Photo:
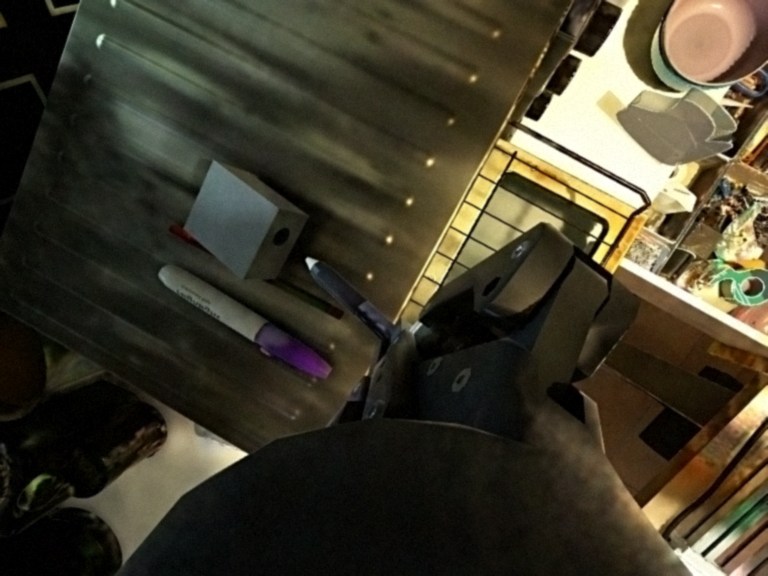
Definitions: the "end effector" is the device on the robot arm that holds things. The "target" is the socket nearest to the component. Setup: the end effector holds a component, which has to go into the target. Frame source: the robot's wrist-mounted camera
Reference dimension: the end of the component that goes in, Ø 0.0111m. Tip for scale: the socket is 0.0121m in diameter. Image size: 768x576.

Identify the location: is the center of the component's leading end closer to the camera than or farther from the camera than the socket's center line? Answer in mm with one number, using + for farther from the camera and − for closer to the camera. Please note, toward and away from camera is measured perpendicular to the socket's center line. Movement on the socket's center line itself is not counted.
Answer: 2.2
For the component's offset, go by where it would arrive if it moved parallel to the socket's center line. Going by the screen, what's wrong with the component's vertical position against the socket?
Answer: It's low
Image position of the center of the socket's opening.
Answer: (281, 236)
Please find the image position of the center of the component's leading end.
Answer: (307, 258)
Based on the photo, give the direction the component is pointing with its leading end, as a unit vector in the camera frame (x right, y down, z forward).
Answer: [-0.72, -0.61, 0.33]
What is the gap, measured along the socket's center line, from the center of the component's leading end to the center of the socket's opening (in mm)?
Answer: 20.1
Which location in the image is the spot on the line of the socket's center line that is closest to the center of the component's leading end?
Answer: (306, 256)
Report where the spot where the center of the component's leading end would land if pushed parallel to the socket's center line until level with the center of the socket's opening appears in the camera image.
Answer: (282, 239)
